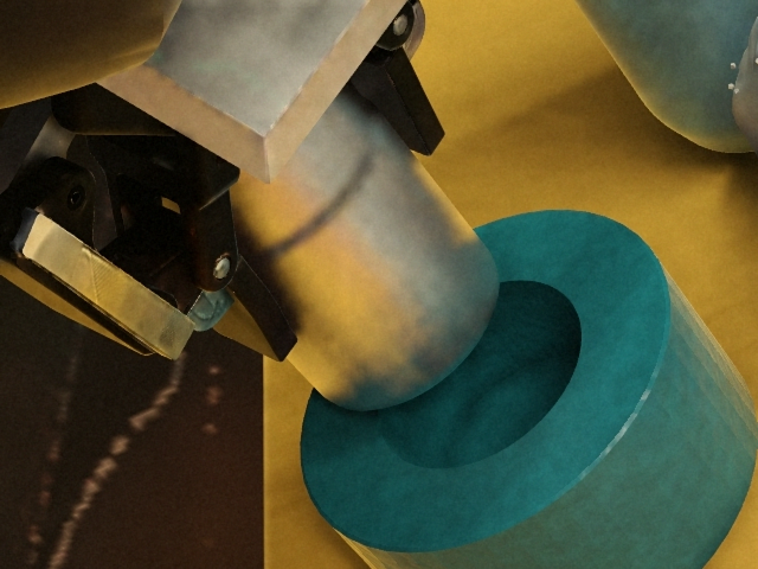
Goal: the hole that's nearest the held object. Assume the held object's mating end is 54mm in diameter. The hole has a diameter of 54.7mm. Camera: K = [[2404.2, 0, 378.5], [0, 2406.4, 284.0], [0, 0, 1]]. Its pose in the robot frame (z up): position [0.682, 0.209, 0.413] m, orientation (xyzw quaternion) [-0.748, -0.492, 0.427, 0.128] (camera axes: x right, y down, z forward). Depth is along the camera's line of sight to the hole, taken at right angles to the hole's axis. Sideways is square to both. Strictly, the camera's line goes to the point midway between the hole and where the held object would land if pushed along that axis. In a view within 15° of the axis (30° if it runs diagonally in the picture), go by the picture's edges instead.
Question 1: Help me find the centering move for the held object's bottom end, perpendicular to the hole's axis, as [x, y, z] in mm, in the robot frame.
[20.9, 12.0, 0.0]

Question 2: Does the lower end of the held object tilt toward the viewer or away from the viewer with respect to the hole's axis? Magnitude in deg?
Toward, 5 degrees

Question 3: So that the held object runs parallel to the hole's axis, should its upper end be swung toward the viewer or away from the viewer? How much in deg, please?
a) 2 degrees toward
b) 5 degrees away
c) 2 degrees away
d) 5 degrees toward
d

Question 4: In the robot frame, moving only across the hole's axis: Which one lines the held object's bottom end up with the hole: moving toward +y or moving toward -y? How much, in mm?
+y, 12.0 mm

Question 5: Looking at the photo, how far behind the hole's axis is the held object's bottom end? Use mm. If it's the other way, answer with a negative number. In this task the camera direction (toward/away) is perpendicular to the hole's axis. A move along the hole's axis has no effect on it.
23.4

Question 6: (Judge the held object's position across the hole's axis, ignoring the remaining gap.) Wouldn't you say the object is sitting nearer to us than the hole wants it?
No

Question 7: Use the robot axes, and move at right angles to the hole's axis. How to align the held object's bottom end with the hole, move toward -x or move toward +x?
+x

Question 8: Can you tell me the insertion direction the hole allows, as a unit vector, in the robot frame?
[0.00, 0.00, -1.00]

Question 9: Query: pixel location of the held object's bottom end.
(415, 334)

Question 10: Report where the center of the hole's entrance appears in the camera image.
(477, 372)

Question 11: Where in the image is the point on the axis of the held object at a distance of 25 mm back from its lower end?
(357, 267)

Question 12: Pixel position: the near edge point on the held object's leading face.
(451, 378)

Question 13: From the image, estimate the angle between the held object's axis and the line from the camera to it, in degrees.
57 degrees

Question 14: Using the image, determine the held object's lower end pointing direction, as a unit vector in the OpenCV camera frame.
[0.56, 0.64, 0.53]

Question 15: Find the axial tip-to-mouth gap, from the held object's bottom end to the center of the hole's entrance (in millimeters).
2.2 mm

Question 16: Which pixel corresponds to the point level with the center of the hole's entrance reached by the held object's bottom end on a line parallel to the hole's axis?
(419, 339)

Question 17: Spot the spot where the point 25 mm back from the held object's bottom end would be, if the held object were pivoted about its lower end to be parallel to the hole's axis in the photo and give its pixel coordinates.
(361, 270)
